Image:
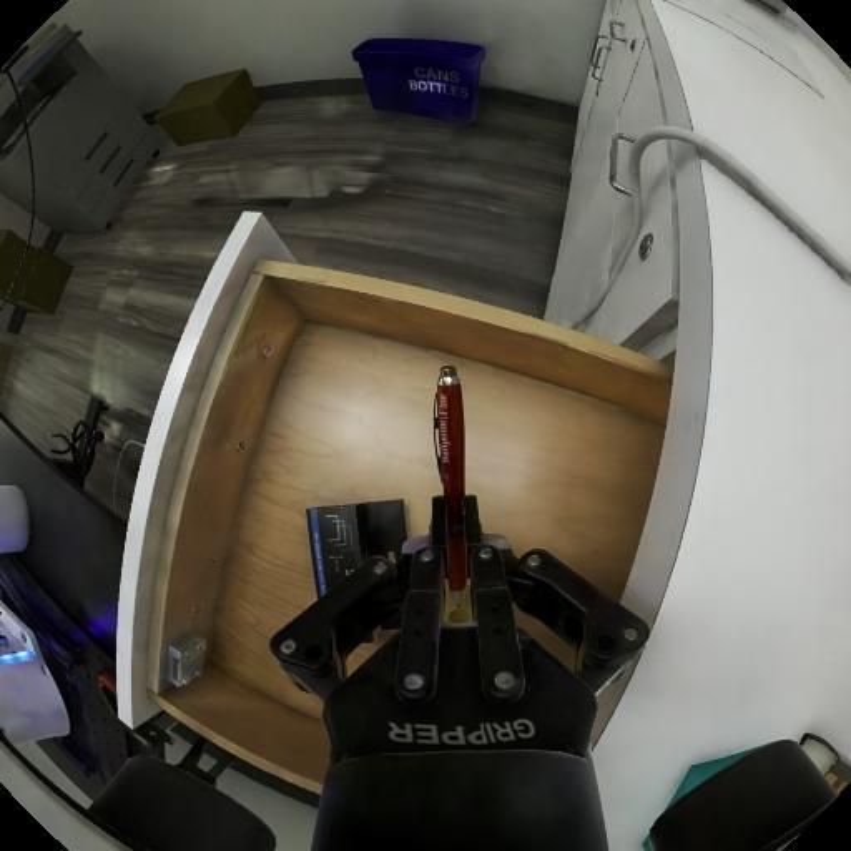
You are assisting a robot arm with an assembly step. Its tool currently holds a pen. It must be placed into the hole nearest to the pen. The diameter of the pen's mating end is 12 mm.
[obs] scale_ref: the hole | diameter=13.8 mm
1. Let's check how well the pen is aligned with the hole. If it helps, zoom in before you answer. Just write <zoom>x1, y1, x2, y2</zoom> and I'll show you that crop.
<zoom>380, 480, 550, 650</zoom>
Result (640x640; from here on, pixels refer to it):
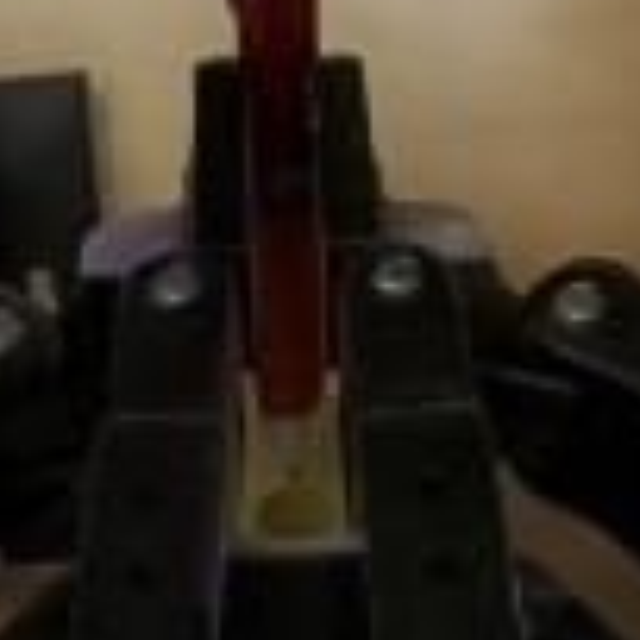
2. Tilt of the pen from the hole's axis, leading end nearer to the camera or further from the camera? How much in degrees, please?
nearer, 14 degrees
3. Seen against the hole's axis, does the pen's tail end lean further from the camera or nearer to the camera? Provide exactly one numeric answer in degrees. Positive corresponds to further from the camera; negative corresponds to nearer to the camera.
14
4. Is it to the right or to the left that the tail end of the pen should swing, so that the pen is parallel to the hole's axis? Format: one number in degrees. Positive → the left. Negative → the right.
1
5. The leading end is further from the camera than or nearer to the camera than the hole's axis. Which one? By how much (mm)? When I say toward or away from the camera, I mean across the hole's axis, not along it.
further, 2.0 mm
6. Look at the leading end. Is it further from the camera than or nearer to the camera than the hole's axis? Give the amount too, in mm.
further, 2.0 mm
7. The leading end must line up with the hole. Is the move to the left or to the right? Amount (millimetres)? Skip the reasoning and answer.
right, 0.2 mm
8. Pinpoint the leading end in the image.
[293, 476]
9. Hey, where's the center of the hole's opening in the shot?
[296, 519]
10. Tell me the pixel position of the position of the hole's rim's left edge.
[252, 522]
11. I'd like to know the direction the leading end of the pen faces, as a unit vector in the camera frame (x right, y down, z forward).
[0.06, 0.97, 0.22]
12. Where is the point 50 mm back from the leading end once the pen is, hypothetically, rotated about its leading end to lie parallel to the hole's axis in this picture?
[278, 249]
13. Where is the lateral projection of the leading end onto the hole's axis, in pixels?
[294, 486]
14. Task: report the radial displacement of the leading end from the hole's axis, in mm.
2.0 mm
